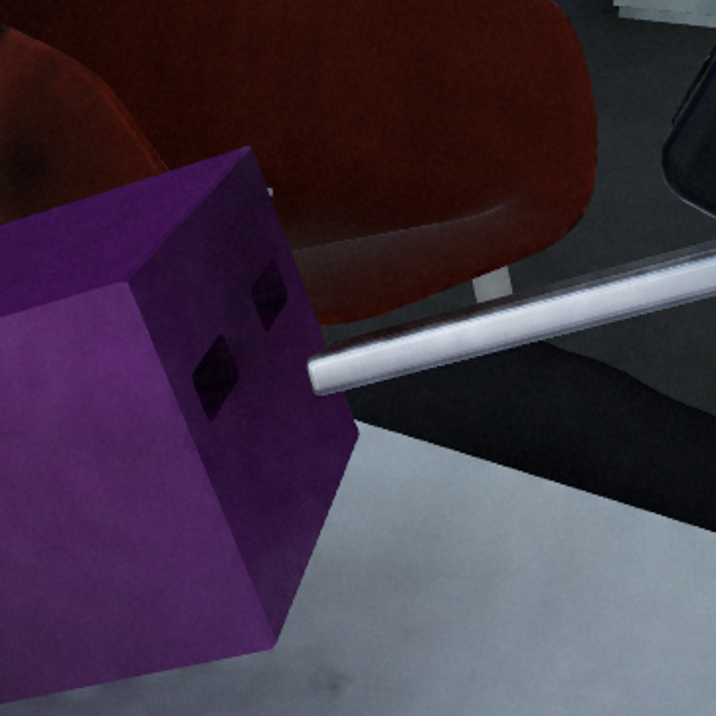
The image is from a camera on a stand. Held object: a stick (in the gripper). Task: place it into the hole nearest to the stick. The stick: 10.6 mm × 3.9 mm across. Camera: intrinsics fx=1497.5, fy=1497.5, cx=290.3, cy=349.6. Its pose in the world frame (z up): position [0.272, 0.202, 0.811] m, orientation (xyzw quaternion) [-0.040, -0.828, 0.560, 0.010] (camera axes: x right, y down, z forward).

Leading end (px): x=321, y=369
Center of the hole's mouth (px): x=216, y=376
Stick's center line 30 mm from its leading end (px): x=623, y=290
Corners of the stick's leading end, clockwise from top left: x=300, y=360, x=330, y=341, x=341, y=378, x=312, y=399
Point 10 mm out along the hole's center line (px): x=308, y=351
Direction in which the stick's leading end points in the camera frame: [-0.91, 0.24, 0.33]
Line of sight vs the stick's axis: 71.9°

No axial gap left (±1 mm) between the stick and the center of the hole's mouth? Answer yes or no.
No
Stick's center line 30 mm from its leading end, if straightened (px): x=623, y=289
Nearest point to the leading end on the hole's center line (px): x=314, y=349

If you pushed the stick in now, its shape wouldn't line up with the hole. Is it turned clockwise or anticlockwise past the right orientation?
It's turned clockwise past it.

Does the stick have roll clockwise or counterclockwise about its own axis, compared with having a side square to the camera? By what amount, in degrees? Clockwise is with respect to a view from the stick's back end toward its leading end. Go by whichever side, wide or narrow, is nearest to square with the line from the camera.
Counterclockwise, 6.5°

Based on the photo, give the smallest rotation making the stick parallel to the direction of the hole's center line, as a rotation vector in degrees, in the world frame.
[0, 0, 1]

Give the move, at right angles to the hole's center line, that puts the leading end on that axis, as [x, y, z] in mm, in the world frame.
[0.6, -0.2, 2.0]

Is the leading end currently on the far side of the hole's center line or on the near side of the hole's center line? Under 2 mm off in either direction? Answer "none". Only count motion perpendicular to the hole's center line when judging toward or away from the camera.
none

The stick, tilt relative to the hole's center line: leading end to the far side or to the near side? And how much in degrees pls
Far side, 0.6°
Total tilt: 0.6°
